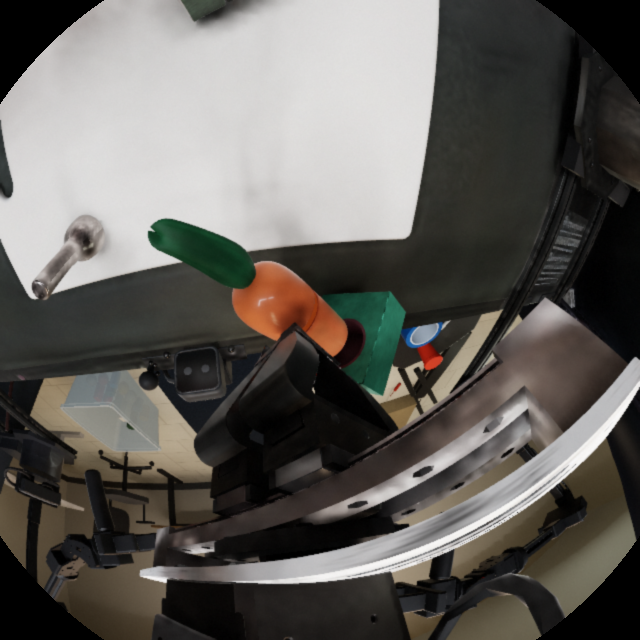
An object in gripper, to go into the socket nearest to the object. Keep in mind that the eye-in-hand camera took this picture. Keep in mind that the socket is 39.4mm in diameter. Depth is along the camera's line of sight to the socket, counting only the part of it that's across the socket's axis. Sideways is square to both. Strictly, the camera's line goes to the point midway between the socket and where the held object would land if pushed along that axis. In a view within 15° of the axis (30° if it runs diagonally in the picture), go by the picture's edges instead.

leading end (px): (326, 337)
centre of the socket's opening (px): (340, 343)
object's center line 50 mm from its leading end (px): (279, 305)
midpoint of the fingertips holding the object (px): (292, 330)
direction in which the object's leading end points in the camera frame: [0.56, 0.42, 0.71]
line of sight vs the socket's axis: 43 degrees
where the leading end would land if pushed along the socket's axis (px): (340, 347)
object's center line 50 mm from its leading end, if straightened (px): (277, 301)
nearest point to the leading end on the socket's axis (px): (327, 333)
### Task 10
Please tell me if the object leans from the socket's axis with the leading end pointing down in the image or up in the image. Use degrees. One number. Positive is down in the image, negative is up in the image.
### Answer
-1
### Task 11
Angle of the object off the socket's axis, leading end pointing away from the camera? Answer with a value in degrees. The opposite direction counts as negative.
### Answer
5
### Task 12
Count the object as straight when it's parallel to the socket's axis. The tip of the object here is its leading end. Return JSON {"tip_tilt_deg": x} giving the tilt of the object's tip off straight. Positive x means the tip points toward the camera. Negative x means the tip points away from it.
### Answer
{"tip_tilt_deg": -5}
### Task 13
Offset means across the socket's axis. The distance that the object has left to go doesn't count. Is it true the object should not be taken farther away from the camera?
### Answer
No
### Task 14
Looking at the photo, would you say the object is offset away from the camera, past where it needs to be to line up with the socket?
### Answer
No
